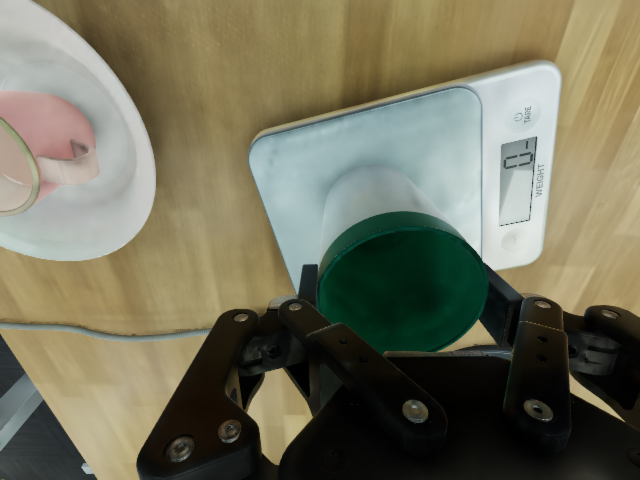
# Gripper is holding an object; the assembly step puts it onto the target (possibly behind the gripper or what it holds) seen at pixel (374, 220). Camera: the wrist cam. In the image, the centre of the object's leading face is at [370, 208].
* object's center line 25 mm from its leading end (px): [376, 225]
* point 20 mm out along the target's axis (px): [378, 233]
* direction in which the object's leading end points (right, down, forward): [0.00, -0.49, 0.87]
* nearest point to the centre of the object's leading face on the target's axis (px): [375, 220]
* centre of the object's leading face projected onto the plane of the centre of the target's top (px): [370, 208]
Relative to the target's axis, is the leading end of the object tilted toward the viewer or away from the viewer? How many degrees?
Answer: 1° away
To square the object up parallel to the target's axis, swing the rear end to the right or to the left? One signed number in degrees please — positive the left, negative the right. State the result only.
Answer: 1
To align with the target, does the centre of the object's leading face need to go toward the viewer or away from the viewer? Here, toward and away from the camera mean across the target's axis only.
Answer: away
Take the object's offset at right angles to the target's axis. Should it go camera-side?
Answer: No.
